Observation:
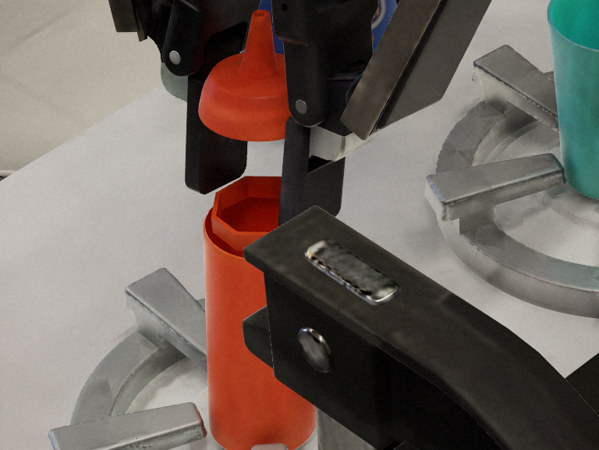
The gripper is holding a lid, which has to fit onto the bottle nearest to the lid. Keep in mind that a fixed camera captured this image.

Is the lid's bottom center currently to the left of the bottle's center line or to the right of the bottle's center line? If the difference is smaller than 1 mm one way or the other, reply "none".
right

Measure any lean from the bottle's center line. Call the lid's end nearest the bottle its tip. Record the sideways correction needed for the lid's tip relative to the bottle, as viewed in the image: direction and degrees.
Right, 3°

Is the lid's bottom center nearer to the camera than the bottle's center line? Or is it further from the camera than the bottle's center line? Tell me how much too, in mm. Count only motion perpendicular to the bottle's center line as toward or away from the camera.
5.8 mm further

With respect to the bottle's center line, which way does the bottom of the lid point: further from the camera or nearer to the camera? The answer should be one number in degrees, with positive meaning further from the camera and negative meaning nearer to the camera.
-7

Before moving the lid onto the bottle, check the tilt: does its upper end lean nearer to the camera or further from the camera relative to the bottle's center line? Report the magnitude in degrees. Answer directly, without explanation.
7 degrees further
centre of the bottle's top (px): (259, 205)
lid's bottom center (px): (259, 112)
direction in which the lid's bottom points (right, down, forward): [0.02, 0.84, 0.54]
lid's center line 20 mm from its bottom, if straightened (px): (253, 56)
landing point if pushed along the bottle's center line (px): (266, 192)
